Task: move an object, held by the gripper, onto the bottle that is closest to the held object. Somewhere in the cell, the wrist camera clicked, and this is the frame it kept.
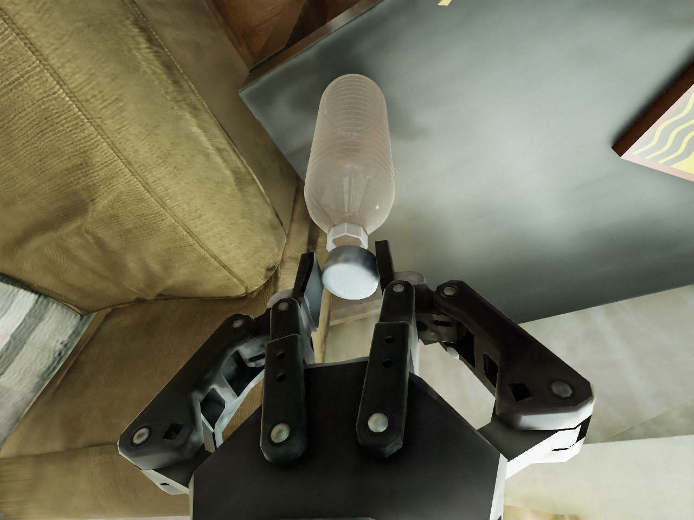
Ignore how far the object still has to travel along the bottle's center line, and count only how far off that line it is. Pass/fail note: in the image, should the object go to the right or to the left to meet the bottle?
To the left
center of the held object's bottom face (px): (352, 264)
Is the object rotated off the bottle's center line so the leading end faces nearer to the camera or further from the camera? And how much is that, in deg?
further, 2 deg
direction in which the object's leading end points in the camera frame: [0.19, -0.70, 0.69]
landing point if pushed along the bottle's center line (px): (353, 239)
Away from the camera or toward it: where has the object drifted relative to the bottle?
Toward it
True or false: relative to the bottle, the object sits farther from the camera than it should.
False
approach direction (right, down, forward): [0.02, -0.74, 0.68]
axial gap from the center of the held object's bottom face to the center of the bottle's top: 19.9 mm
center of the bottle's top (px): (346, 248)
